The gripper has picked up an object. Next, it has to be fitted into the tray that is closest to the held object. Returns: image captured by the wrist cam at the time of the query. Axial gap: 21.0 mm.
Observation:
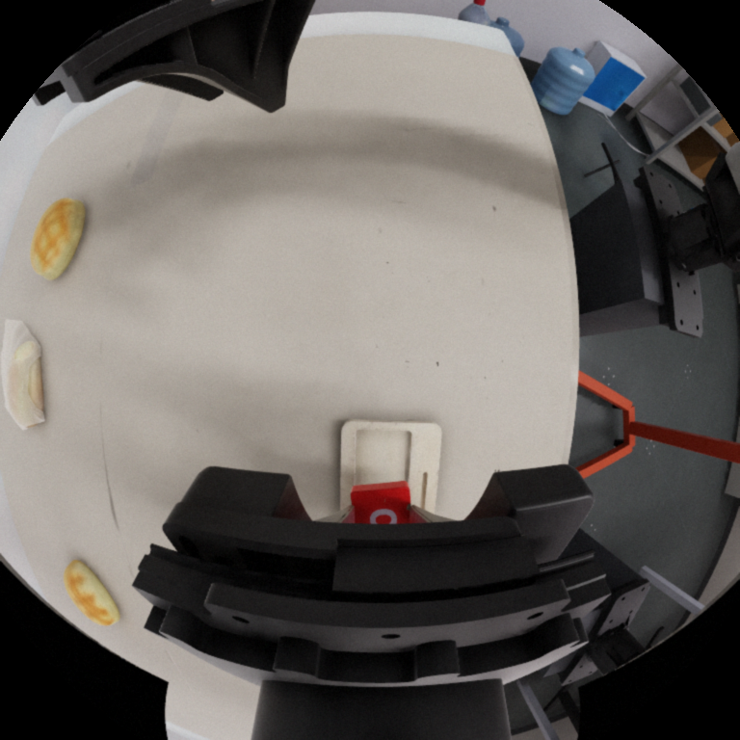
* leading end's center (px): (382, 508)
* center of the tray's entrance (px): (381, 483)
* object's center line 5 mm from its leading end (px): (382, 512)
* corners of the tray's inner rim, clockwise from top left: (355, 429), (412, 430), (405, 530), (353, 528)
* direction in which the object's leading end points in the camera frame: [0.03, -0.01, 1.00]
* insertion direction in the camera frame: [0.02, -0.01, 1.00]
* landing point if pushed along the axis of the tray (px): (381, 493)
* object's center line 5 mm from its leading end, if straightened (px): (382, 512)
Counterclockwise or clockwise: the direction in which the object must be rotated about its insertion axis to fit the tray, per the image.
clockwise
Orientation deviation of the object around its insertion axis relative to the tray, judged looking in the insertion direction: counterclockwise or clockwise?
counterclockwise
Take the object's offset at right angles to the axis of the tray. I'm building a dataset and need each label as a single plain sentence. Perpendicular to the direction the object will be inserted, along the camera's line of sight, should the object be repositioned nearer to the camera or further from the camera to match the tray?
It should be repositioned nearer to the camera.
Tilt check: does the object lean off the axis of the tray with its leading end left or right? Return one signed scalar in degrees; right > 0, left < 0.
0
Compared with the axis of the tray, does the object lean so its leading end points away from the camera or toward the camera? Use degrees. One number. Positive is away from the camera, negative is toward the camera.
0
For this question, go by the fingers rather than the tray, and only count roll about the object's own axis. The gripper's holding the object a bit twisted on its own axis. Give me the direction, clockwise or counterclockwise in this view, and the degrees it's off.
Counterclockwise, 6°
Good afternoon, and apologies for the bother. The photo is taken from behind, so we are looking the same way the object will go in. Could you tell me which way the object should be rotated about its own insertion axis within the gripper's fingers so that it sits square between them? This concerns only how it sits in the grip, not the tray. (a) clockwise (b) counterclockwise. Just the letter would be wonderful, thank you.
a
